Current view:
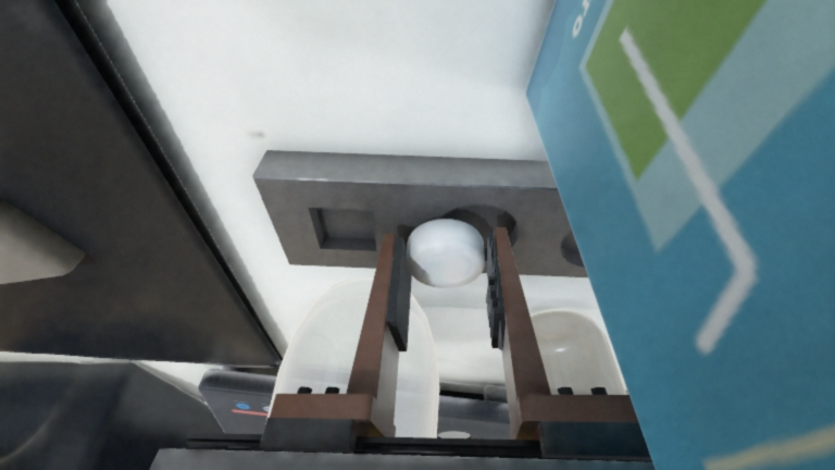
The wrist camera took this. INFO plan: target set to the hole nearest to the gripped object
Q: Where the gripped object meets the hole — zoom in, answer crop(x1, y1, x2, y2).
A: crop(320, 140, 570, 390)
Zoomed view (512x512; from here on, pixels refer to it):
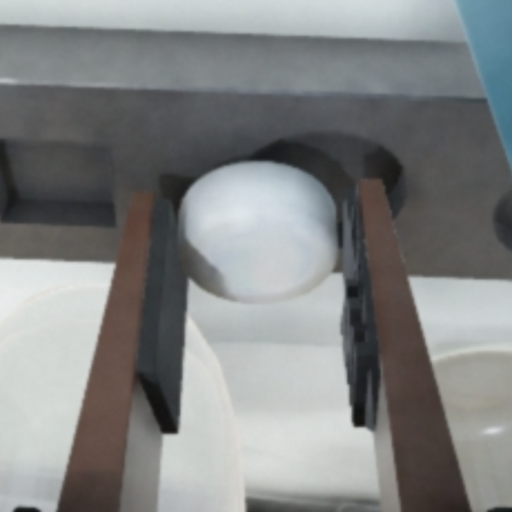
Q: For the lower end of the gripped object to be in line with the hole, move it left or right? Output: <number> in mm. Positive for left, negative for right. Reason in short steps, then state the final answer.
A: Leading end at (257, 214), hole at (316, 196)
Gap along the axis ≈ 5.0 mm
Pushed straight in, it lands at (256, 196)
Its miss has a component of 60.1 px left
Scale that way ≈ 4.83 px/mm
Offset = 60.1 / 4.83 = 12.4 mm
So: -12.4
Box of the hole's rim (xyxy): [228, 131, 407, 251]
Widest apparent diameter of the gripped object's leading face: 156 px
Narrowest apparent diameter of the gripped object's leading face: 102 px
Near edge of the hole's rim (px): (316, 131)
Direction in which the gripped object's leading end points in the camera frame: [0.05, -0.74, 0.67]
